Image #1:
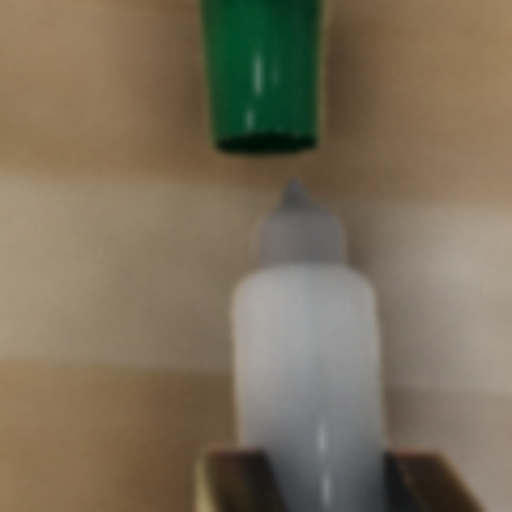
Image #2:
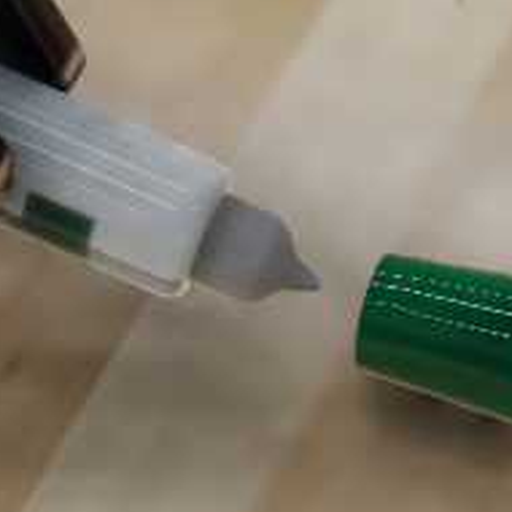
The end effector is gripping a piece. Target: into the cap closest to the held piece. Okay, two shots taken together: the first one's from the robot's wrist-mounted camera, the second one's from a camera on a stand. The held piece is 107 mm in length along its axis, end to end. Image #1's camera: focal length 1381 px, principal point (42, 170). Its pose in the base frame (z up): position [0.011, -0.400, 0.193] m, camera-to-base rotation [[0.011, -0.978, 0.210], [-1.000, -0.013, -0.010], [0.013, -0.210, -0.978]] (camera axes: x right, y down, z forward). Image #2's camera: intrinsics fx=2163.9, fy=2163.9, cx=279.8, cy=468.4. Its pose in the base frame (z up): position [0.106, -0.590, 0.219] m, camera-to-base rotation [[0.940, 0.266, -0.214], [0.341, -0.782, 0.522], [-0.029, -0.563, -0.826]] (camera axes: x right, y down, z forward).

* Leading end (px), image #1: (294, 178)
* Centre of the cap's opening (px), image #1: (265, 144)
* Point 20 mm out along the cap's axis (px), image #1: (268, 290)
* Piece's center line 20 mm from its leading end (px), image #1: (304, 322)
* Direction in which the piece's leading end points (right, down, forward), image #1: [0.02, -0.89, 0.45]
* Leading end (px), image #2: (320, 287)
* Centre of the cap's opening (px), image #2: (373, 310)
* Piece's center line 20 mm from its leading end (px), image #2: (169, 220)
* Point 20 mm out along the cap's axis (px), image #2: (221, 270)
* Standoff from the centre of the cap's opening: 0.6 cm
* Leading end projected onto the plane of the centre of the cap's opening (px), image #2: (366, 299)
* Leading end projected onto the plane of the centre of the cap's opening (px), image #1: (293, 135)
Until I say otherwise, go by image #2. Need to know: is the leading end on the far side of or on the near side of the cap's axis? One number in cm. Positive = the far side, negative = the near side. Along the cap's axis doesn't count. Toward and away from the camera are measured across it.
-0.6
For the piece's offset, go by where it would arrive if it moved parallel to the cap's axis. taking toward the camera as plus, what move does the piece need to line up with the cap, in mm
-6 mm
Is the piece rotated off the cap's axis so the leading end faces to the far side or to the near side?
Far side
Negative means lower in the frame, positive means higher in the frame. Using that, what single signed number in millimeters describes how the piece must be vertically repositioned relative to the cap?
-1 mm
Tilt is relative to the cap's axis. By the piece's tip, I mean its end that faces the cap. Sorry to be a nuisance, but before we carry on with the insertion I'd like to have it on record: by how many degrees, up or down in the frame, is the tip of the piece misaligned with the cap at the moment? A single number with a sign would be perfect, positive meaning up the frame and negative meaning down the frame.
-9°
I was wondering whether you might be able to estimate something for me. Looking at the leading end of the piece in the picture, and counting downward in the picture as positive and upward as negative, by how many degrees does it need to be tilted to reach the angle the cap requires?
-9°
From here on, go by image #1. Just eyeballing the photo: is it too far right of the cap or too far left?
It's too far right.
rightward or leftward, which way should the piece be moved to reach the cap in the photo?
leftward
